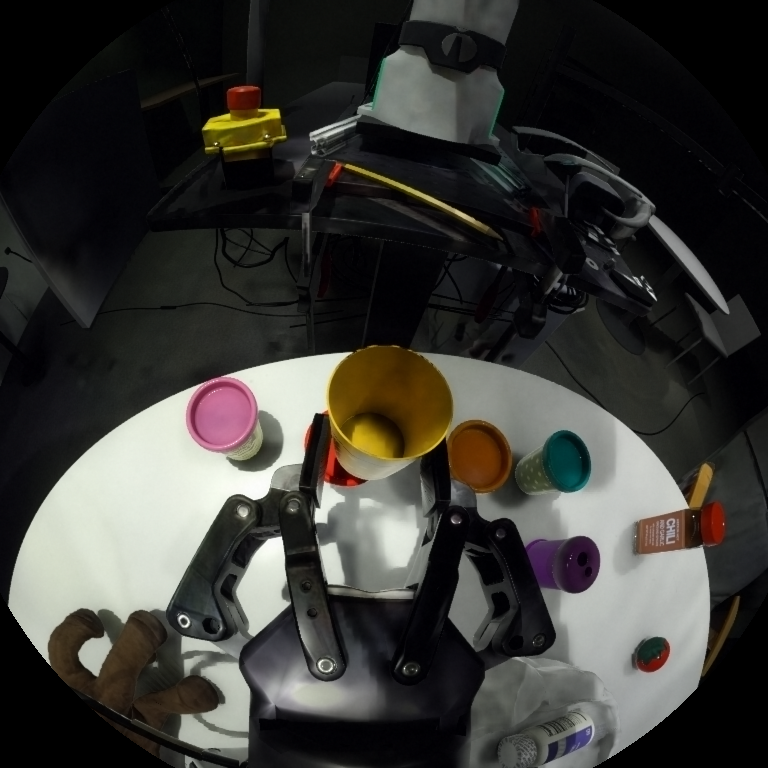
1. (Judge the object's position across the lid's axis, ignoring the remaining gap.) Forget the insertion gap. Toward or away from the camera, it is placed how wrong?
Too much toward the camera
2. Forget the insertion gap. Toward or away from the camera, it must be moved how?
Away from the camera
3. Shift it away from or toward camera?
Away
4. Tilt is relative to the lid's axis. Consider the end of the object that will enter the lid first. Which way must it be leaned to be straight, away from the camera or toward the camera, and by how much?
Away from the camera, 3°
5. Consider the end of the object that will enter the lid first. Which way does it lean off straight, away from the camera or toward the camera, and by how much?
Toward the camera, 3°
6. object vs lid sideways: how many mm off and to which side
12.5 mm, right
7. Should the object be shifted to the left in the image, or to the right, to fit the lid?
It should be shifted to the left.
